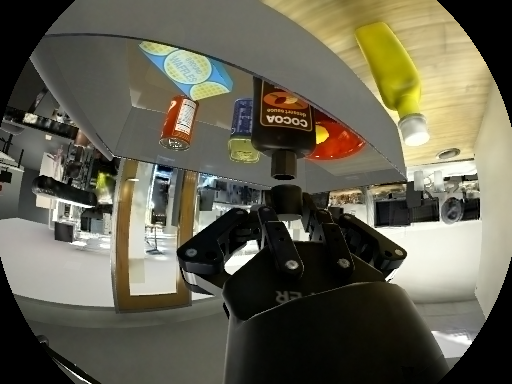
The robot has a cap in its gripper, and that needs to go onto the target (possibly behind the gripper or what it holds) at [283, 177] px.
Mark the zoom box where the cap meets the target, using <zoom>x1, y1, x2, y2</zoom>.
<zoom>230, 150, 330, 250</zoom>
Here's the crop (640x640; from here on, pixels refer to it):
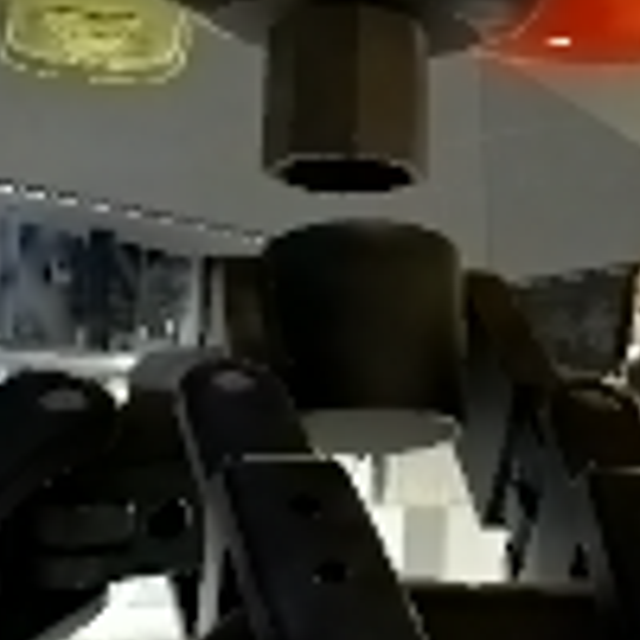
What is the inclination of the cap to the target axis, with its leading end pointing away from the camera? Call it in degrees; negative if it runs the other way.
11.1
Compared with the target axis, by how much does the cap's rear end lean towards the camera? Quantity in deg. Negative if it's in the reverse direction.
11.1
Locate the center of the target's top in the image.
(344, 177)
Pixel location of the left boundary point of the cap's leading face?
(255, 259)
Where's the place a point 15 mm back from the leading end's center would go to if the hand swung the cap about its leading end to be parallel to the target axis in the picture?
(355, 361)
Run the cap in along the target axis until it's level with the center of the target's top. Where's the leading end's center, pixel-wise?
(361, 173)
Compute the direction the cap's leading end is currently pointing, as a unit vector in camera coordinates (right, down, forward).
[0.06, -0.93, 0.36]
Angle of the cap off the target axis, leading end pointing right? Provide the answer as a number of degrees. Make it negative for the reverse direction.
-2.0
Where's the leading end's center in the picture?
(359, 259)
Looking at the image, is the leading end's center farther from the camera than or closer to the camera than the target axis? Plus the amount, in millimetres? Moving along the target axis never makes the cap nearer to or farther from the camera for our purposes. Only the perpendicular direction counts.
Hard to tell from this view: somewhere between 11.0 mm closer and 5.0 mm farther. I'd look again from closer, or from another side.
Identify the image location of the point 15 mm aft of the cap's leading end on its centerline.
(359, 357)
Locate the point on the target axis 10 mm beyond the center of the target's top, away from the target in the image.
(342, 241)
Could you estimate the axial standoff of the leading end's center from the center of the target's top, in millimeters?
13.1
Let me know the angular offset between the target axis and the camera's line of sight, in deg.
74.9
